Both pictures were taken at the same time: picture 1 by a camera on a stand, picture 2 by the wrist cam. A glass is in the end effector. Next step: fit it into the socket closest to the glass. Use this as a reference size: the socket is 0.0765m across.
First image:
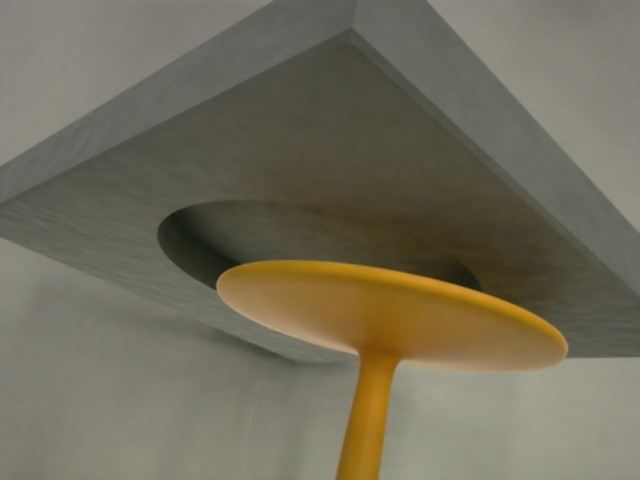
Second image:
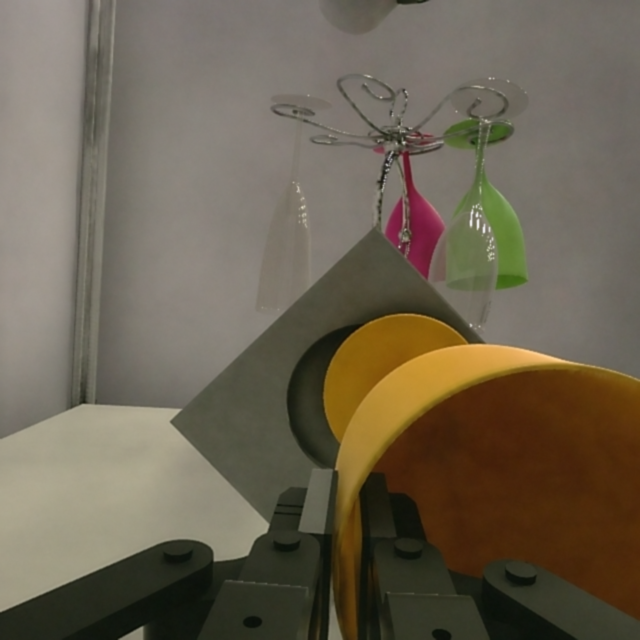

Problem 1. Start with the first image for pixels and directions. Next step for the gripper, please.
Swing the glass's tail end 4 degrees to the near side, pivoting on its leading end. Shift the glass 17.2 mm left and 5.7 mm to the far side. Then slide it straight in.
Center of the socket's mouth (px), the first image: (317, 278)
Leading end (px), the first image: (385, 319)
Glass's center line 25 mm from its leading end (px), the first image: (365, 435)
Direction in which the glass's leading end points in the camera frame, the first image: [0.21, -0.92, 0.33]
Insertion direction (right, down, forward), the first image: [0.20, -0.90, 0.39]
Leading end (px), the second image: (404, 394)
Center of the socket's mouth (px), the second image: (365, 402)
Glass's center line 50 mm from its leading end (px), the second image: (426, 421)
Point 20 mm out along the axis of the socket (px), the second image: (370, 410)
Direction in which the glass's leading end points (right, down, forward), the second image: [-0.03, -0.09, 1.00]
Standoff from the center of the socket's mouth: 8.5 mm
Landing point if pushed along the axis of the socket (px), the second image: (401, 391)
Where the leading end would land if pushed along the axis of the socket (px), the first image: (391, 284)
